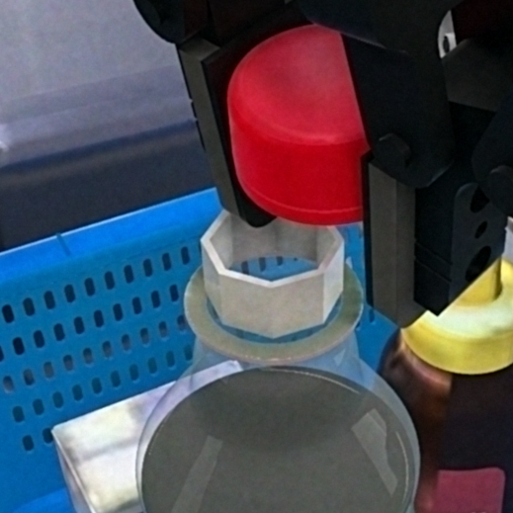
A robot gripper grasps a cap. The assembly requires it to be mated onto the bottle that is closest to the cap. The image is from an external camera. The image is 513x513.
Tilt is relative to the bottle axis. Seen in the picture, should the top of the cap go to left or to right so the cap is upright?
right
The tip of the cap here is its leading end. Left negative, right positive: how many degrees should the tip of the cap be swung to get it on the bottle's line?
-5°
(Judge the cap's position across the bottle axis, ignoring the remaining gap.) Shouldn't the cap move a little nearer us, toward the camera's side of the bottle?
No
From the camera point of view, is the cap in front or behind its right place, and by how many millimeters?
In front, 9 mm
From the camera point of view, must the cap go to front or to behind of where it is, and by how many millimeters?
To behind, 9 mm
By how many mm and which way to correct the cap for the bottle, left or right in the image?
10 mm left
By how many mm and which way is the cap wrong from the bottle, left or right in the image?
10 mm right
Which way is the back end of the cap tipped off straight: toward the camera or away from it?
The back end is tipped toward the camera.
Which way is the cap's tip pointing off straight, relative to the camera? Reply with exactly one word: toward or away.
away
